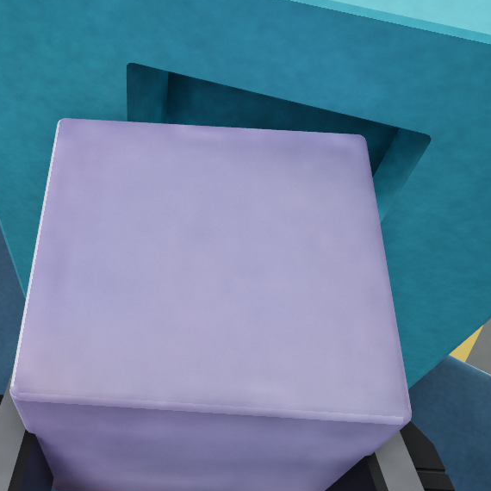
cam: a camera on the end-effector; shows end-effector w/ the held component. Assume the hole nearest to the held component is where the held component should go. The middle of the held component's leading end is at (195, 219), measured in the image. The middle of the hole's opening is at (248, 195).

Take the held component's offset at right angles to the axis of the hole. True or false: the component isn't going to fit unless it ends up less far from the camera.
True
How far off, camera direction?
1.1 mm too far from the camera.
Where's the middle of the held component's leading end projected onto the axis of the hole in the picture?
(236, 230)
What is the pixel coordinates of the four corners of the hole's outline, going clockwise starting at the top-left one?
(126, 61), (434, 135), (337, 293), (129, 234)
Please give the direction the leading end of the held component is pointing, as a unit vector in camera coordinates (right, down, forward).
[0.07, -0.89, 0.45]
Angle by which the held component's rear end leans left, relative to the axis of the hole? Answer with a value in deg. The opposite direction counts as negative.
-15.1
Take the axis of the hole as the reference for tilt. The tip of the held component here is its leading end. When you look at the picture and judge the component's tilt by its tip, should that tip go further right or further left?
The tip should go further right.
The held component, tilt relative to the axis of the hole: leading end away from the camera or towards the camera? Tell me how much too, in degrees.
away, 4.3 degrees
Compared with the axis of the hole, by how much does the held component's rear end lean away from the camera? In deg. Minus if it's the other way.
-4.3
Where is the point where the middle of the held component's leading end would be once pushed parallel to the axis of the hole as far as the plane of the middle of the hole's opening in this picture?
(208, 186)
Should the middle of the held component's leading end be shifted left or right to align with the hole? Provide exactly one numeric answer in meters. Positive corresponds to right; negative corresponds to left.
0.0083
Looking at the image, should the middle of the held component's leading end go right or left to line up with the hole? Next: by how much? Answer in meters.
right, 0.0083 m
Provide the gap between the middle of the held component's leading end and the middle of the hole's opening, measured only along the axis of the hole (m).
0.0088 m
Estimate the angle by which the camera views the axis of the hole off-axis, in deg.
50.8 degrees
